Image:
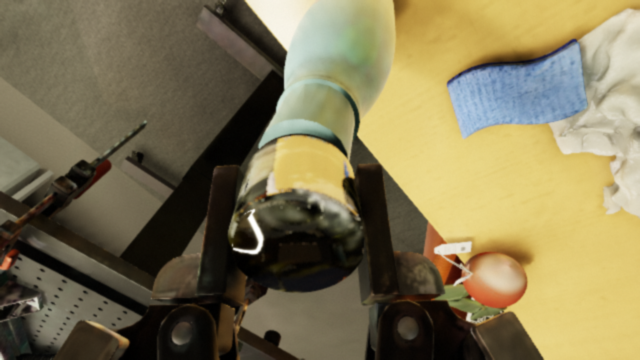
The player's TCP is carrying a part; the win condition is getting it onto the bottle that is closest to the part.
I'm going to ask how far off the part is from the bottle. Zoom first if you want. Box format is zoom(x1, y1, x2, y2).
zoom(160, 60, 400, 300)
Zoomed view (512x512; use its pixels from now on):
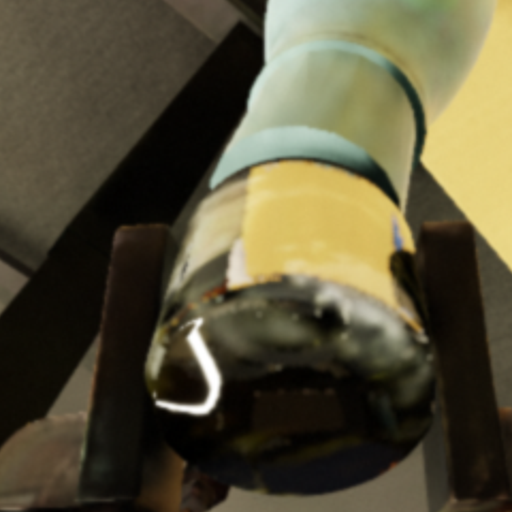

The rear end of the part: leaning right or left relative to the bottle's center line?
Right

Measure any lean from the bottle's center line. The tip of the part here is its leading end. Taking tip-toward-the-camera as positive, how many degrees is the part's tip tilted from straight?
-7 degrees

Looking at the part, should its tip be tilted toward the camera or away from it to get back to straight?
toward

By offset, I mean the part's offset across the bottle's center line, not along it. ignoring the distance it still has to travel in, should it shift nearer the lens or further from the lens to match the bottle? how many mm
nearer the lens, 5 mm

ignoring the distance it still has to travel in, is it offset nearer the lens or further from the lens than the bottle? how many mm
further from the lens, 5 mm
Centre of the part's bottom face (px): (298, 256)
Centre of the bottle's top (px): (304, 215)
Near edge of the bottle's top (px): (333, 133)
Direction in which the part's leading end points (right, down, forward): [-0.05, -0.56, 0.83]
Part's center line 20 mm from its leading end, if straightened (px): (268, 341)
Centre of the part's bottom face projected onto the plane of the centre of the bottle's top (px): (303, 242)
